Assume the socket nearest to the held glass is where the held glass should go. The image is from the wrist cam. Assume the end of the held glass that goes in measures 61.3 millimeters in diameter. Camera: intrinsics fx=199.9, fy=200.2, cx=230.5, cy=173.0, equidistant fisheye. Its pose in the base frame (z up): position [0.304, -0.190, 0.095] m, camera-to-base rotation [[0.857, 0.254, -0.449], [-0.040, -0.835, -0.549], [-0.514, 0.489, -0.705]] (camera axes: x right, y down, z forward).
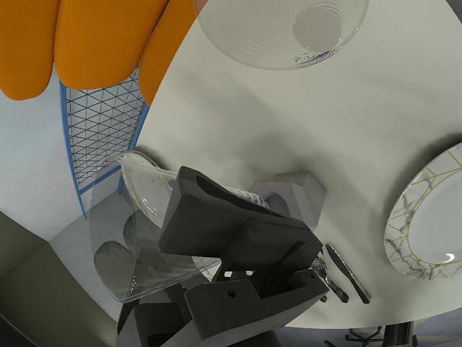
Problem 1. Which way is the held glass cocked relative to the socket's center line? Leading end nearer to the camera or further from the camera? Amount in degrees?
10° further

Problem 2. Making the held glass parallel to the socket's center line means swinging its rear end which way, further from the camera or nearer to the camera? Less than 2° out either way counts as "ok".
Further

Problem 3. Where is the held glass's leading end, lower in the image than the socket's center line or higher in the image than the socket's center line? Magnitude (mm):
1.0 mm lower

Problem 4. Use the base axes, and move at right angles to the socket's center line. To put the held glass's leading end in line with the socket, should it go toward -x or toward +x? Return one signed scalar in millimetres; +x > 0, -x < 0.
+6.8

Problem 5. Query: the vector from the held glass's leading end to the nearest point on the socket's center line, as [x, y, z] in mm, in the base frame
[6.8, 4.1, 0.2]

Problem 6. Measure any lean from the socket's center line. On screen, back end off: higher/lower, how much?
Lower, 7°

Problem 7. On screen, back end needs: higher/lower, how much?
Higher, 7°

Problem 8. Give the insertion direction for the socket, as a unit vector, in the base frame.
[0.38, -0.58, -0.72]

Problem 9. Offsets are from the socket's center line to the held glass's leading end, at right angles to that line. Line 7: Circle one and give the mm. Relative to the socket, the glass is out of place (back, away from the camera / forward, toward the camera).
Back, away from the camera, 7.9 mm

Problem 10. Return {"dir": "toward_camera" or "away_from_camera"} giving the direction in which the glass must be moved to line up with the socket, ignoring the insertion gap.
{"dir": "toward_camera"}
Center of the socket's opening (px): (264, 219)
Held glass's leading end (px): (248, 219)
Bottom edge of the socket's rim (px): (261, 248)
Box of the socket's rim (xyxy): [243, 191, 290, 248]
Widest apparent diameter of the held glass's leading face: 52 px
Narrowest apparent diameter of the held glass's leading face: 44 px
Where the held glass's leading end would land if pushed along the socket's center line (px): (259, 220)
